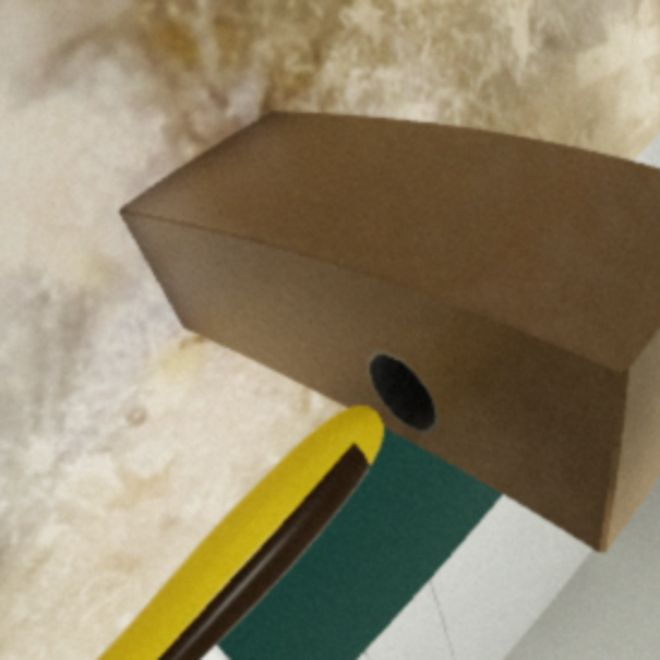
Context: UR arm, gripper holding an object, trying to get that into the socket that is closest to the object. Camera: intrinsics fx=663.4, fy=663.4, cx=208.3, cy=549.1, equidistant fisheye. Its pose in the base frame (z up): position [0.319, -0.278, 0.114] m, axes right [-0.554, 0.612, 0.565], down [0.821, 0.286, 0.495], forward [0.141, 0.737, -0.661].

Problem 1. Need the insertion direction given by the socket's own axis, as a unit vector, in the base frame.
[-0.94, 0.34, 0.00]
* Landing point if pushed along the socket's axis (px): (400, 391)
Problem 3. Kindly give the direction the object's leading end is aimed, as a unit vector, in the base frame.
[-0.98, 0.22, 0.02]
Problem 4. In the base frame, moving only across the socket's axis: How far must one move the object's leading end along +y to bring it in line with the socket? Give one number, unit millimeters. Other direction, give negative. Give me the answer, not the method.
0
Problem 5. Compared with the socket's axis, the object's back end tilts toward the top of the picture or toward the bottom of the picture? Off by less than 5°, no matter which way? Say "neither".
neither
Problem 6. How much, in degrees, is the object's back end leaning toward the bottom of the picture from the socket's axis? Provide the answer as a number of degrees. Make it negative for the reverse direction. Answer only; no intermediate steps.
4
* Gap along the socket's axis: 5 mm
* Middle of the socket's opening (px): (402, 393)
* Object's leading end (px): (375, 415)
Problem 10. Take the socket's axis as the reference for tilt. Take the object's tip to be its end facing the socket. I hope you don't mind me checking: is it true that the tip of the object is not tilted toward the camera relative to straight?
No
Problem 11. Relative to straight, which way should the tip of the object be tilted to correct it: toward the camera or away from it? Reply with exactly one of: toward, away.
away
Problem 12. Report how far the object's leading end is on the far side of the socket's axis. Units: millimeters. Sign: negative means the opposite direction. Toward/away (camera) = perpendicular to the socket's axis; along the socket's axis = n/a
0
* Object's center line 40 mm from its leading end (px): (163, 642)
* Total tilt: 8°
